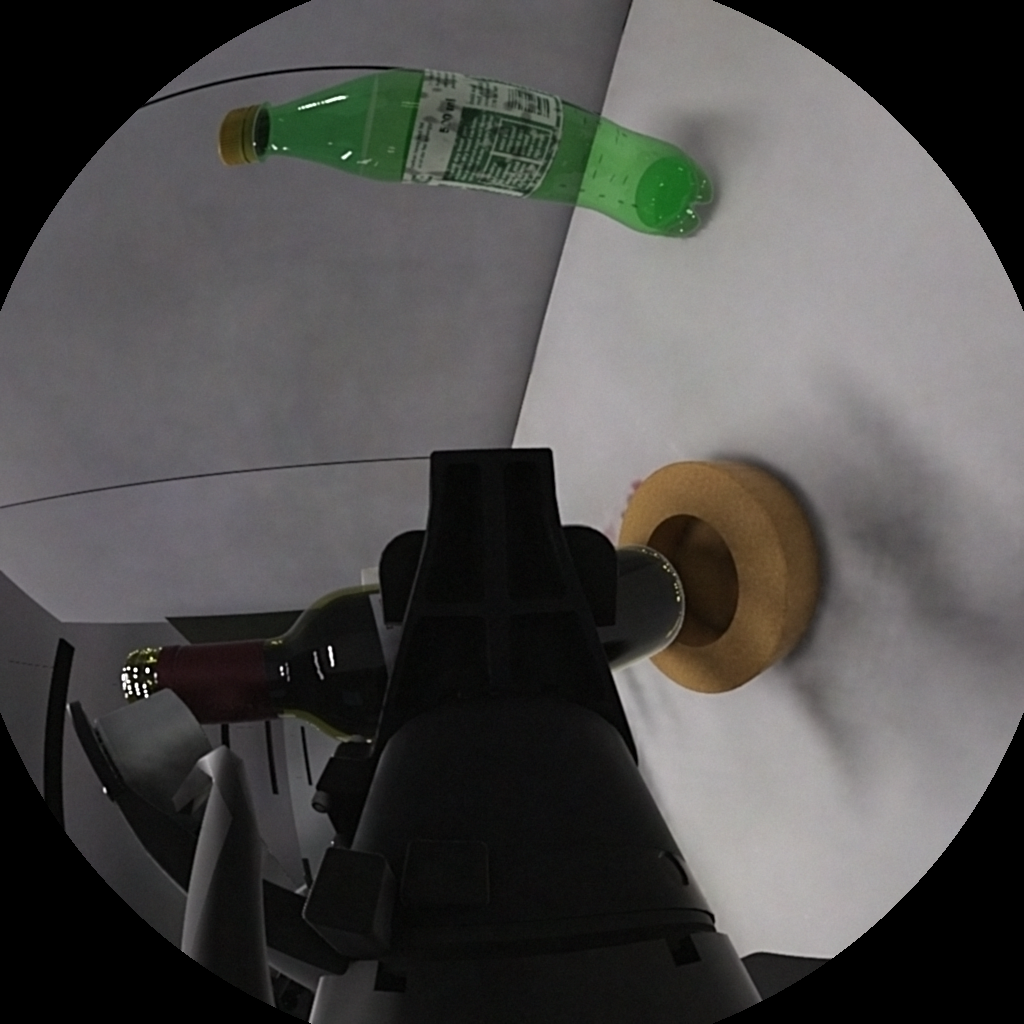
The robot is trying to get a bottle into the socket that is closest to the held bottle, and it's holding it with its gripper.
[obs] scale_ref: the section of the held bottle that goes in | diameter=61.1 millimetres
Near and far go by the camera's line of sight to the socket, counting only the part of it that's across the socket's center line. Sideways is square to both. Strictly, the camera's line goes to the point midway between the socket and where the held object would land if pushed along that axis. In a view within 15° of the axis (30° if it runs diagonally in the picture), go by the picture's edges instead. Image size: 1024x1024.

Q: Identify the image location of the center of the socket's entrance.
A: (685, 582)

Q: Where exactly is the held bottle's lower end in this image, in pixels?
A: (644, 597)

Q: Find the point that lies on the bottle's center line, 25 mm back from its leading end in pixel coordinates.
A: (611, 608)

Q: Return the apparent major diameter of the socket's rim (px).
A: 135

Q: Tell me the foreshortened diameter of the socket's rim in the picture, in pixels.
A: 93

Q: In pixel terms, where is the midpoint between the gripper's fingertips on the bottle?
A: (492, 633)

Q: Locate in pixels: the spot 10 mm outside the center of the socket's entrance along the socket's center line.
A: (671, 586)

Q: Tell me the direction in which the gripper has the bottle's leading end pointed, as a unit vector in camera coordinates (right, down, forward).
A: [0.88, -0.07, 0.47]

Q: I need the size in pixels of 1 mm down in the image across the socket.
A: 2.0

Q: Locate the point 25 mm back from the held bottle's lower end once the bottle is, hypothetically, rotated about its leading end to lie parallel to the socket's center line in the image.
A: (607, 607)

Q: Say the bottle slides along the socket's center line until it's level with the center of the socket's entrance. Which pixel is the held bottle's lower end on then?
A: (652, 595)

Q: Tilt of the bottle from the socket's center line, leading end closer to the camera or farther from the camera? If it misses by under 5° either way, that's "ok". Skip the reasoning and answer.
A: Farther

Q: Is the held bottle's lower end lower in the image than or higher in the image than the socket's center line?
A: Lower

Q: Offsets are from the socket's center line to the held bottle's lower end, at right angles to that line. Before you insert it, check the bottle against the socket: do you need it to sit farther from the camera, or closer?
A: Closer

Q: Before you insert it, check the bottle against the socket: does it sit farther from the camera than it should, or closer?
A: Farther

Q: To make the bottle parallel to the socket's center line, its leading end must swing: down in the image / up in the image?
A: Down

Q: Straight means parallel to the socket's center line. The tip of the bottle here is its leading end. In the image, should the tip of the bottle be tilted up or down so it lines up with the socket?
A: down

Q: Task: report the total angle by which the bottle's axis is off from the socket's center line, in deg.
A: 8
